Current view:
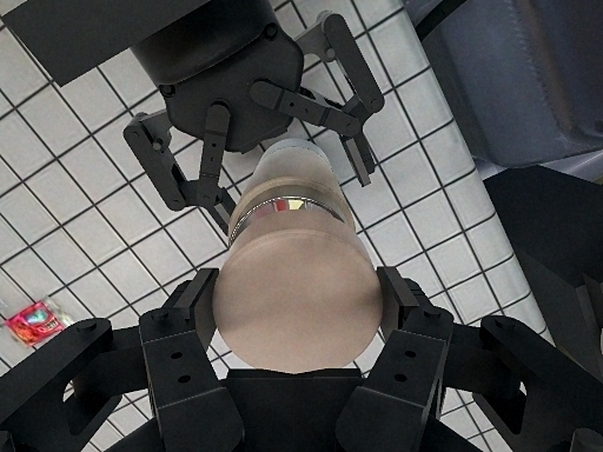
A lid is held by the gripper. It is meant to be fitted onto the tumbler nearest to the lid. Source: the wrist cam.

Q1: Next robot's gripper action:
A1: Move the lid 3.1 mm left and 6.8 mm towards the camera. Then slide it straight on.
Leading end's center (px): (298, 279)
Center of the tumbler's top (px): (291, 257)
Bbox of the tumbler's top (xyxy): [227, 195, 355, 311]
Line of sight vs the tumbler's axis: 25°
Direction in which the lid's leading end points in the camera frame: [0.00, -0.34, 0.94]
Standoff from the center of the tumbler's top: 7.8 mm
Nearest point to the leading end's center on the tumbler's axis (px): (291, 264)
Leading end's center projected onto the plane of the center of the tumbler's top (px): (298, 270)
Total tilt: 1°
